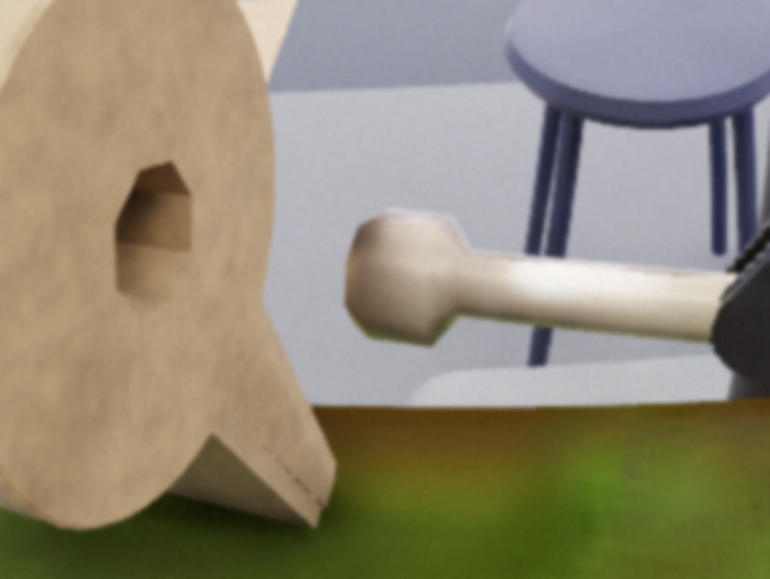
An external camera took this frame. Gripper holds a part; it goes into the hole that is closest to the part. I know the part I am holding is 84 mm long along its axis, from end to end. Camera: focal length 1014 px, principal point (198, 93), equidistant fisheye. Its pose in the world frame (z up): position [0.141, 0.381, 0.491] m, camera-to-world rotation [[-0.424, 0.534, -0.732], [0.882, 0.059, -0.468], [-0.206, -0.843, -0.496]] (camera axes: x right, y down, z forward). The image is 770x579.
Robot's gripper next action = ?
It's lined up and straight, so slide it straight in.

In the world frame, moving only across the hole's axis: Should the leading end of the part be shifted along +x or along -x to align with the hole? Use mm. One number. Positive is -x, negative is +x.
0.1

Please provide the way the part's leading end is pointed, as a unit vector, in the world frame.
[-0.01, -1.00, -0.02]

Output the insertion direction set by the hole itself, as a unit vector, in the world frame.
[0.00, -1.00, 0.00]

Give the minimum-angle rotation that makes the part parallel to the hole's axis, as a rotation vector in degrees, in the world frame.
[-1, 0, 1]
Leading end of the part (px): (362, 270)
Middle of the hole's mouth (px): (155, 239)
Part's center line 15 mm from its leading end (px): (537, 291)
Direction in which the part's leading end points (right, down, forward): [-0.87, -0.05, 0.48]
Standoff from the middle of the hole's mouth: 20.2 mm
